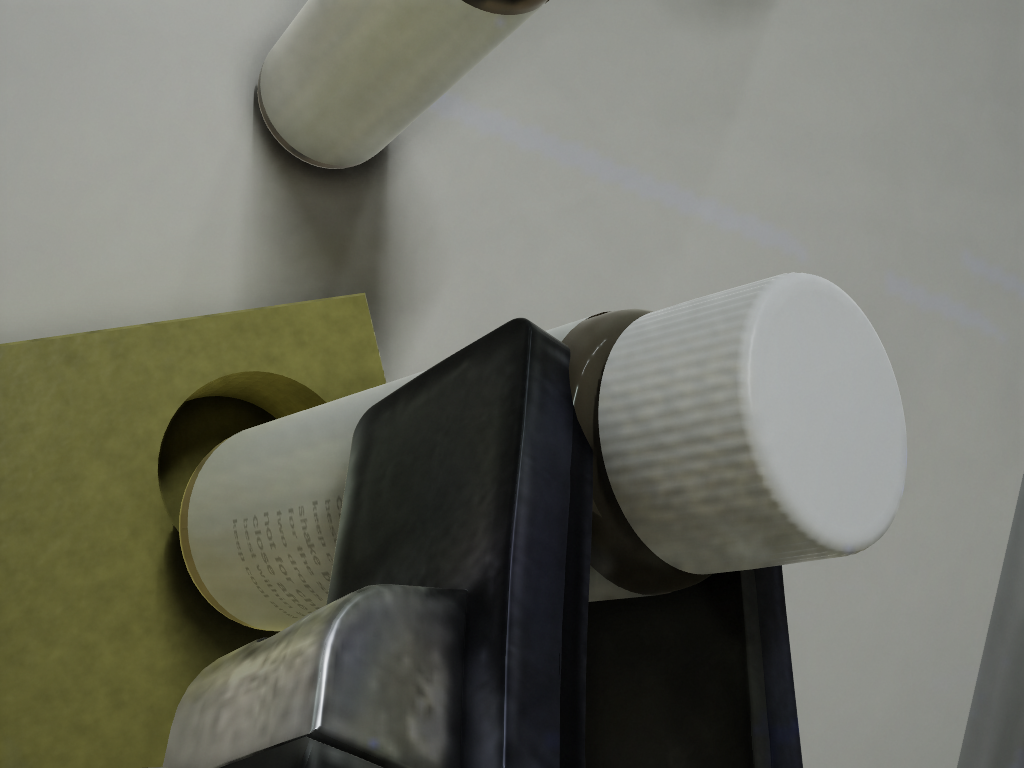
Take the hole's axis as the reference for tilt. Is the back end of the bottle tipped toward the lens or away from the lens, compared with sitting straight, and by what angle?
Away from the lens, 13°
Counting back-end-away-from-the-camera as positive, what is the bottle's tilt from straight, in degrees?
13 degrees
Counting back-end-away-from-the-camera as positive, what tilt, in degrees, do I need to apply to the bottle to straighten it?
-13 degrees
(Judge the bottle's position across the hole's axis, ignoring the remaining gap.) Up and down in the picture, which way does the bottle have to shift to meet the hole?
Up
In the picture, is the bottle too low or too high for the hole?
It's too low in the picture.
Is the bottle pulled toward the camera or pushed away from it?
pulled
